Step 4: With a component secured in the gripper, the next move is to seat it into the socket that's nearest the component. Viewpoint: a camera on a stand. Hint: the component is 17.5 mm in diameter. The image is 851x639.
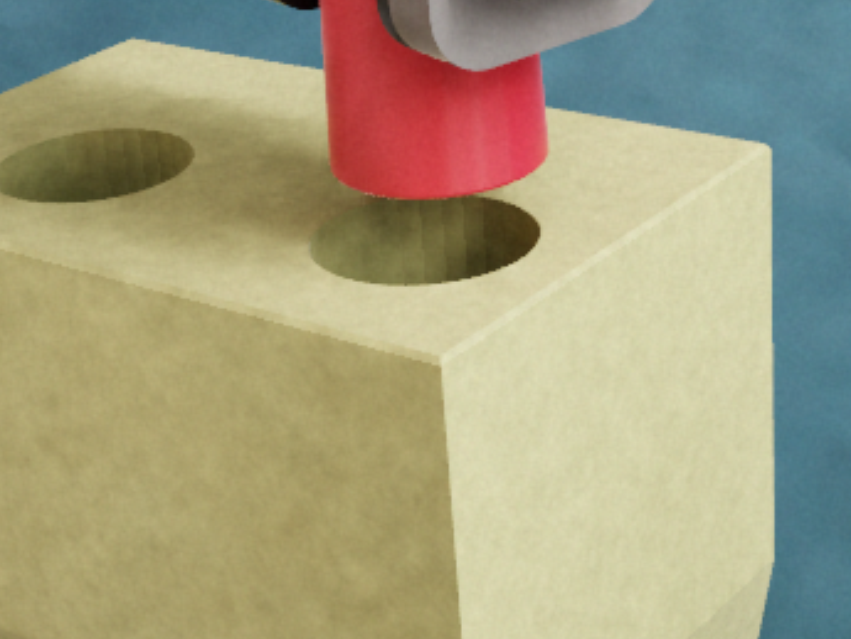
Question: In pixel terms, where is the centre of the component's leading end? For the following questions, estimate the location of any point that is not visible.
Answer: x=439, y=159
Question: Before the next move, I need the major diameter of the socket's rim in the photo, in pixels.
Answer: 234 px
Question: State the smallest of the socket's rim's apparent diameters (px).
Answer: 90 px
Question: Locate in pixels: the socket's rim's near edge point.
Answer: x=427, y=285
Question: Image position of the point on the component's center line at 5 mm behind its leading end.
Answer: x=434, y=100
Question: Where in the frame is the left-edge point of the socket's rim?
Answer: x=308, y=246
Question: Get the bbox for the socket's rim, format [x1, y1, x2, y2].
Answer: [308, 194, 540, 285]
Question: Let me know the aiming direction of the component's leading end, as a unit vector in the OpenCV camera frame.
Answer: [0.11, 0.91, 0.40]
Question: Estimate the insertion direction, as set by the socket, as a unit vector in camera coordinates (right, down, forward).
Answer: [0.10, 0.91, 0.40]
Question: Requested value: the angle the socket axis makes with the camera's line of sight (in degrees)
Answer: 67°
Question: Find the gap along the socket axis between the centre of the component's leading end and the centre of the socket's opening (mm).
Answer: 5.2 mm
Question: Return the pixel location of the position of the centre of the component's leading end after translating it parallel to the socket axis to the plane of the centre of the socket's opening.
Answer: x=443, y=218
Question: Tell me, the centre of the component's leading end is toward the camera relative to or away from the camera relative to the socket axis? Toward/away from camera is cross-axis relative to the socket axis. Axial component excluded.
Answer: away
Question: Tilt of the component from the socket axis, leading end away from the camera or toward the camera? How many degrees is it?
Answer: 0°
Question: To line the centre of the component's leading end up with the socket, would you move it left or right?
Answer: left
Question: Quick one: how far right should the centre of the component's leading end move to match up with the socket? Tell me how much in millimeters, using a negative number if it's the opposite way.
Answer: -1.7
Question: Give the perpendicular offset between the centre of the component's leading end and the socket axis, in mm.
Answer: 4.0 mm
